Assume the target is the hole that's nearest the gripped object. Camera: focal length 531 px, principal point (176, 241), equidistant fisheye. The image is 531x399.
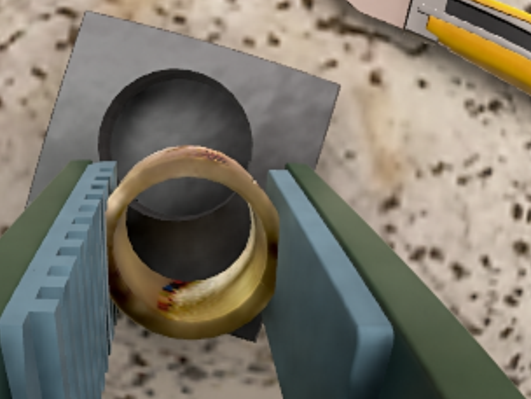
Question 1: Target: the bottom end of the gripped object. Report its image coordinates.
(188, 223)
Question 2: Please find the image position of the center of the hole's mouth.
(174, 144)
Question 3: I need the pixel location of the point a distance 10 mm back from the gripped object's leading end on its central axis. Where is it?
(189, 238)
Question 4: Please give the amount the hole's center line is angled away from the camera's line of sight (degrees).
6.3
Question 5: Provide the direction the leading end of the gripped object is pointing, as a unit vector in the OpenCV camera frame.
[0.01, -0.26, 0.97]
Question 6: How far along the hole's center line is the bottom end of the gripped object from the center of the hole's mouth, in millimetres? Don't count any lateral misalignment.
Can't tell exactly when looking along the axis: probably 0 to 9 mm. A look from the side would help.
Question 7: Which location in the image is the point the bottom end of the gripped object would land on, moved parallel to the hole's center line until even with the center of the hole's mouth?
(190, 220)
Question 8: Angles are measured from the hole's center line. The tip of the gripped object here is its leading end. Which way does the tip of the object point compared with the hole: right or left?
Left
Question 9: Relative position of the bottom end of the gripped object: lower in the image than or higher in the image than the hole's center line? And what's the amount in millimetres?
13.3 mm lower
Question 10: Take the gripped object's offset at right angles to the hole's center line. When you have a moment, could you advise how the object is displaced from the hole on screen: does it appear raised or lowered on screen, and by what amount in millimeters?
Lowered, 13.3 mm
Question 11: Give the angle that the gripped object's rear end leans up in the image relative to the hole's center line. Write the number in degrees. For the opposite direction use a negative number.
-7.7
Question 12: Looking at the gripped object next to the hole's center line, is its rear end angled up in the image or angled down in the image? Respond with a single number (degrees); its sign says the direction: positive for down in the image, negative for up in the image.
7.7
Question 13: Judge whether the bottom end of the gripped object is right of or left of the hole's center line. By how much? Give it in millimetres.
3.0 mm right
